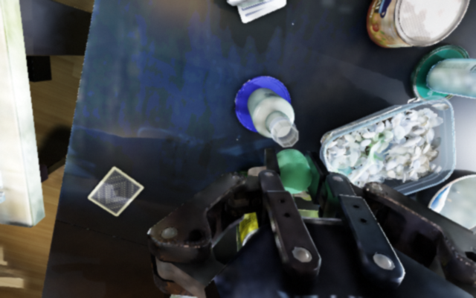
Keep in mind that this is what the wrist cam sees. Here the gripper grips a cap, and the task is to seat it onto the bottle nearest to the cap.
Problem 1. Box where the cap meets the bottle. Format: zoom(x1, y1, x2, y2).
zoom(220, 80, 320, 180)
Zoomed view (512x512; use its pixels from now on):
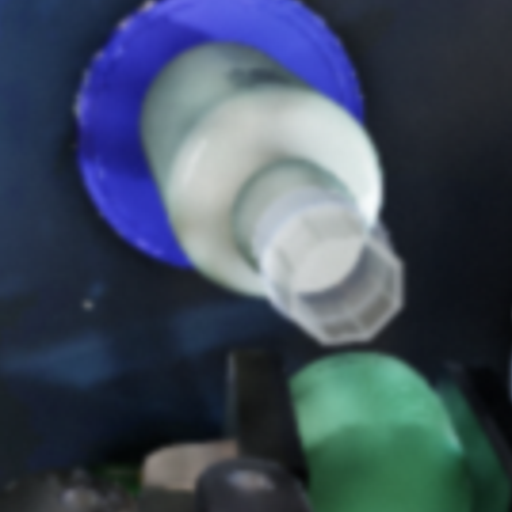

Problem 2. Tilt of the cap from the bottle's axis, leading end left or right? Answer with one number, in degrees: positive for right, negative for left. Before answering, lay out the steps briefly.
Leading end at (353, 429)
20 mm back along its center line: (375, 501)
If it were straight, that would be at (391, 496)
The difference has a component of 15.2 px left
At about 7.63 px/mm, that's 15.2 / 7.63 = 2.0 mm
Its rear end leans asin(2.0 / 20) = 6° that way, so its leading end points right
=> 6

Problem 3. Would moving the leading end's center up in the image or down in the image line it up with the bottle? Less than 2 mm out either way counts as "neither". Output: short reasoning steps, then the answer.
Leading end at (353, 429), bottle at (346, 290)
Gap along the axis ≈ 36.1 mm
Pushed straight on, it lands at (301, 339)
Its miss has a component of 48.4 px down in the image
Scale that way ≈ 5.38 px/mm
Offset = 48.4 / 5.38 = 9.0 mm
=> Up
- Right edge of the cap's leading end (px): (440, 432)
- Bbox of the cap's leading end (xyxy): [267, 351, 440, 502]
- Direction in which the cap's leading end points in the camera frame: [0.06, -0.41, 0.91]
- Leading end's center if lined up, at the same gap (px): (408, 372)
